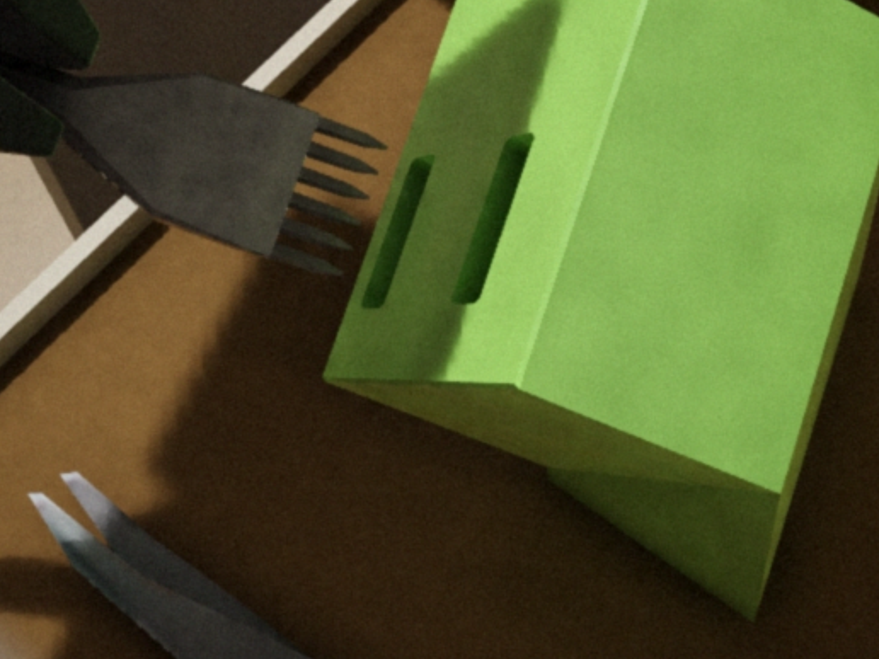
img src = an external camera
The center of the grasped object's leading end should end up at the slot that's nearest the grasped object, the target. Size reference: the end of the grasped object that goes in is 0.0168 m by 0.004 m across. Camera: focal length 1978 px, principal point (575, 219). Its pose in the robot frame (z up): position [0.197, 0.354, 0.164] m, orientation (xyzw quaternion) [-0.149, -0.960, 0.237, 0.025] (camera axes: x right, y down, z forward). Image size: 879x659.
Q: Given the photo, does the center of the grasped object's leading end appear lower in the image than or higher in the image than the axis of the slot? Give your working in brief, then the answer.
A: Leading end at (365, 211), slot at (492, 218)
Gap along the axis ≈ 14.6 mm
Pushed straight in, it lands at (480, 260)
Its miss has a component of 43.0 px down in the image
Scale that way ≈ 8.96 px/mm
Offset = 43.0 / 8.96 = 4.8 mm
Final answer: Lower
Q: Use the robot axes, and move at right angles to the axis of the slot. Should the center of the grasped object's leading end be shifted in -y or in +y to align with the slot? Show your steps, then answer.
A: Move down in the image ≈ -4.8 mm, along [0.63, 0.67, -0.39]
Move away from the camera ≈ 1.6 mm, along [0.22, -0.64, -0.73]
y: -4.8 × 0.67 + 1.6 × -0.64 = -4.2 mm
Final answer: -y
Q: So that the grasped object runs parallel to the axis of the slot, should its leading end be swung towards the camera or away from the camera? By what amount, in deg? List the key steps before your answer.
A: If it were straight, the grasped object would be seen about 71° from end-on
It's seen about 89° from end-on
Its rear end leans 89 - 71 = 18° away from the camera, so its leading end points towards the camera
Final answer: 18 degrees away
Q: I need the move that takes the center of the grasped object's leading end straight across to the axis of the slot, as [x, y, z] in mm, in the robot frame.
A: [-2.7, -4.3, 0.7]
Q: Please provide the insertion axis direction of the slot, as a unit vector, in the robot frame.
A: [-0.74, 0.38, -0.56]
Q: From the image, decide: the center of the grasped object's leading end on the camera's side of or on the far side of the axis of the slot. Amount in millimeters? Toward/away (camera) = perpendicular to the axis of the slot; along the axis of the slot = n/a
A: 1.6 mm to the camera's side
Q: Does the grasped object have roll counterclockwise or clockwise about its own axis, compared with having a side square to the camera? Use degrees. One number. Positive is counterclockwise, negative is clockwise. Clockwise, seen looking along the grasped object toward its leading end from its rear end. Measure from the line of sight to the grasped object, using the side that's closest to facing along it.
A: 8
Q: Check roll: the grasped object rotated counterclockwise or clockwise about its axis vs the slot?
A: Clockwise
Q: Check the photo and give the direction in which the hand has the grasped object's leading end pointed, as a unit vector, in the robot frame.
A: [-0.82, 0.51, -0.28]
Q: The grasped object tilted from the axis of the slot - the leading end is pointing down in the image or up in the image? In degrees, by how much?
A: 4 degrees up
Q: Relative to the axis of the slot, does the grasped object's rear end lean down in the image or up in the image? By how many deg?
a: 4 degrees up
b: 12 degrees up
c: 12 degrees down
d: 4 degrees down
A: d
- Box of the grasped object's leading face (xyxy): [341, 144, 388, 277]
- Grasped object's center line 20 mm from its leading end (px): (188, 149)
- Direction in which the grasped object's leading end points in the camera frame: [0.94, 0.33, 0.12]
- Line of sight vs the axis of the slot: 68 degrees
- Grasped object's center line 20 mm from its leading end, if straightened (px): (197, 138)
